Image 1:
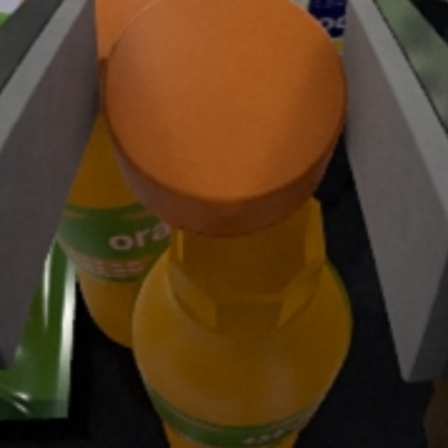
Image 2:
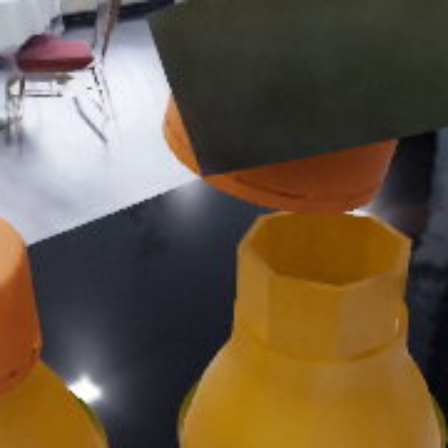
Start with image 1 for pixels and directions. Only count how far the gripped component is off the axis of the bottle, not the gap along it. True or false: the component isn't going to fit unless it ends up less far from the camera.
True

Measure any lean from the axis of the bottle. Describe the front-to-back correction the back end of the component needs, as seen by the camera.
Leaning away from the camera

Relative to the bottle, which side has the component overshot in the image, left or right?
Left

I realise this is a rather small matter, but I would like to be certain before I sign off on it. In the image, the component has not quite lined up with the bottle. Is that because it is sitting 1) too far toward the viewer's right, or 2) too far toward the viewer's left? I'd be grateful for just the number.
2
